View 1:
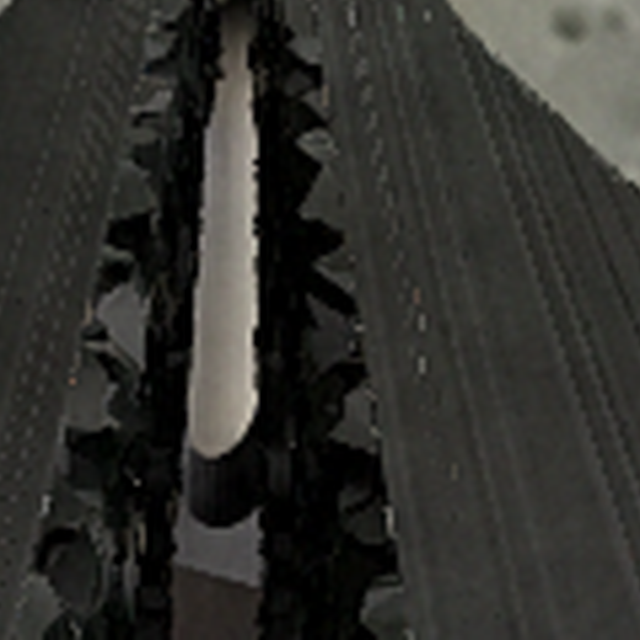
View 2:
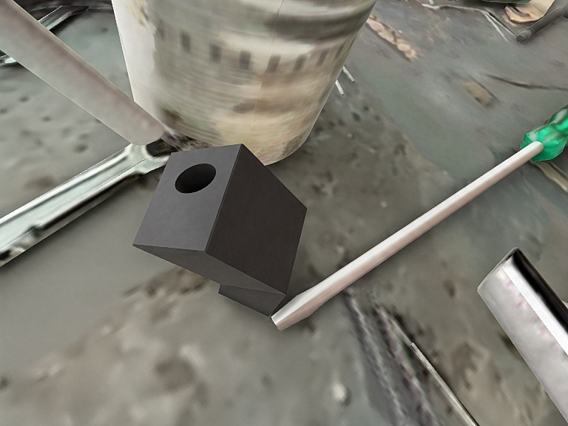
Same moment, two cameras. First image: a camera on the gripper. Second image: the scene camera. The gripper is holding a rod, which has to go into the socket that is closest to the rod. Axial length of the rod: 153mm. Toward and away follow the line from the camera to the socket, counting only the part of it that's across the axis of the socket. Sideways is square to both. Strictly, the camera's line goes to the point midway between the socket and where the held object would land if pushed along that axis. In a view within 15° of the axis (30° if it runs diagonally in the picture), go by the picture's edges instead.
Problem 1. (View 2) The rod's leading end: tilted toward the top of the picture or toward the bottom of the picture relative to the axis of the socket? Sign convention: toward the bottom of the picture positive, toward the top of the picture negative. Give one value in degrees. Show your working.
Leading end at x=149, y=136
30 mm back along its center line: x=29, y=43
If it were straight, that would be at x=28, y=44
The difference has a component of 0.6 px toward the top of the picture
At about 5.12 px/mm, that's 0.6 / 5.12 = 0.1 mm
Its tail end leans asin(0.1 / 30) = 0° that way
=> 0
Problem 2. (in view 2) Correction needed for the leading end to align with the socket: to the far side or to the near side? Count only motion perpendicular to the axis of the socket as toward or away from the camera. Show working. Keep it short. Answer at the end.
View 2: leading end at x=149, y=136, socket at x=194, y=178
View 1: leading end at x=222, y=412, socket at x=230, y=470
Let g be the gap along the axis, d the offset away from view 2's camera, and s the offset downward in view 2
s ≈ -1.8 mm
In view 2 it looks 15.6 mm out along the axis: 0.82 g + 0.57 d + 0.01 s = 15.6
In view 1 it looks -0.8 mm across the axis (right is positive): 0.72 d - 0.7 s = -0.8
Solving: g = 21.0 mm, d = -2.9 mm
=> far side
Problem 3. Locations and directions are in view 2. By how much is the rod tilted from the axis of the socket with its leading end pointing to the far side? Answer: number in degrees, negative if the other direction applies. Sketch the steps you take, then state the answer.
If it were straight, the rod would be seen about 65° from end-on
It's seen about 65° from end-on
Its tail end leans 65 - 65 = 0°
=> 0
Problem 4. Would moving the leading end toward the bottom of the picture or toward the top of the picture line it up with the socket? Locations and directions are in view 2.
down
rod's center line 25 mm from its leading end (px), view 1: x=227, y=289
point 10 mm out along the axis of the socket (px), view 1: x=230, y=433
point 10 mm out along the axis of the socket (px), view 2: x=171, y=160
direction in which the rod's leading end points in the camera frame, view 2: [0.49, 0.44, 0.75]
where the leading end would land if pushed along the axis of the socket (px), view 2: x=202, y=177
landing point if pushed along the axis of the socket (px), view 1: x=222, y=492
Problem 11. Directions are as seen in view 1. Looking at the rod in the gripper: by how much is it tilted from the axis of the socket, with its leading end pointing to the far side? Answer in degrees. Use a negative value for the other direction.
0
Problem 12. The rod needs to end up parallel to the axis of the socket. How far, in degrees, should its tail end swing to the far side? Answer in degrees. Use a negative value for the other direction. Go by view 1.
0
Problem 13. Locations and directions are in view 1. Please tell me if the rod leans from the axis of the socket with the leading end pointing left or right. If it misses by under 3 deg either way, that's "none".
none
